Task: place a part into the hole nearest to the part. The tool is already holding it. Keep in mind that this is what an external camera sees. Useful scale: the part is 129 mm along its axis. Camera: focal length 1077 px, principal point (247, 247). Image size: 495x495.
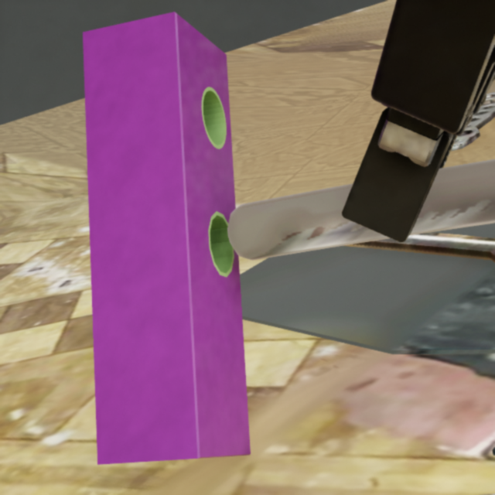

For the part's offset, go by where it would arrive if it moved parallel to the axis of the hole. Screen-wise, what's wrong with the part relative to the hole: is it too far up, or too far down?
It's too far up on the screen.
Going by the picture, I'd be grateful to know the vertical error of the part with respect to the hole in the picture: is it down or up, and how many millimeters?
Up, 2.9 mm
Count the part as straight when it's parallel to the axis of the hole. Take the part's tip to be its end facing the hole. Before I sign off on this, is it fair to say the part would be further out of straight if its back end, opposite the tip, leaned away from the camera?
No
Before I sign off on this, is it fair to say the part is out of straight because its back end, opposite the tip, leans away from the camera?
No
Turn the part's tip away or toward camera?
toward
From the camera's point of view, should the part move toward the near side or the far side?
Toward the far side.
